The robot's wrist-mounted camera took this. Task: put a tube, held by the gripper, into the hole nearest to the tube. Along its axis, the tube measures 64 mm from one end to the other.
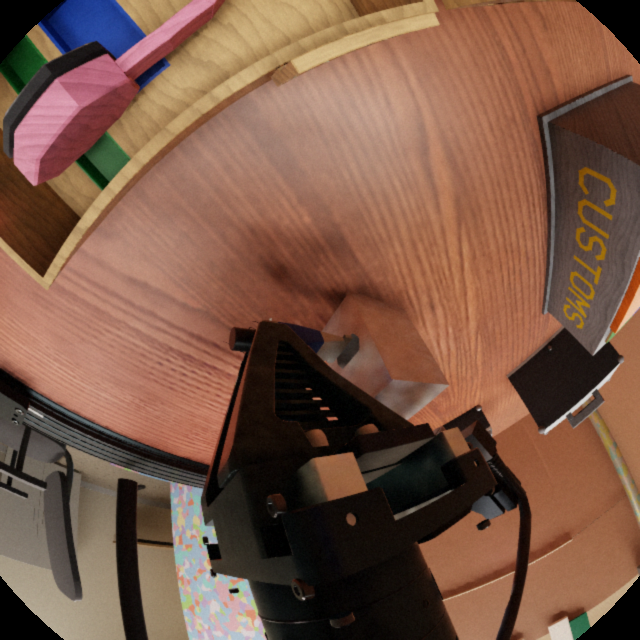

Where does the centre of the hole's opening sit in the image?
(347,351)
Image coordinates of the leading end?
(342,349)
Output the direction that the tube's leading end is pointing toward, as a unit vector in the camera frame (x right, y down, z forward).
[0.83, 0.13, 0.55]
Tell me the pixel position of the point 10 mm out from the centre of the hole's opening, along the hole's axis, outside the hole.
(333,348)
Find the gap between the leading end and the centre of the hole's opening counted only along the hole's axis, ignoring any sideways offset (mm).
4.3 mm
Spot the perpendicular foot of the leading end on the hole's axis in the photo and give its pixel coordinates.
(341,350)
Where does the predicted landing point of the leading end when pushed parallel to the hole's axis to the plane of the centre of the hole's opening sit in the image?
(348,350)
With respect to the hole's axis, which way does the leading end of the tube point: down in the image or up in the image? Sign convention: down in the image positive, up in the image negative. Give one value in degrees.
-5
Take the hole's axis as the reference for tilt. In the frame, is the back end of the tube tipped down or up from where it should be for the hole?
down
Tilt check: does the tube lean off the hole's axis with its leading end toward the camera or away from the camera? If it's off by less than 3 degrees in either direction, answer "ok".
Away
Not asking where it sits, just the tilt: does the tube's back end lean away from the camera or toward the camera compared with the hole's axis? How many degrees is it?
Toward, 4 degrees
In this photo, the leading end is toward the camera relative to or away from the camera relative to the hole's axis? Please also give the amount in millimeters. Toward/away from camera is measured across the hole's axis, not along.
Toward, 0.3 mm
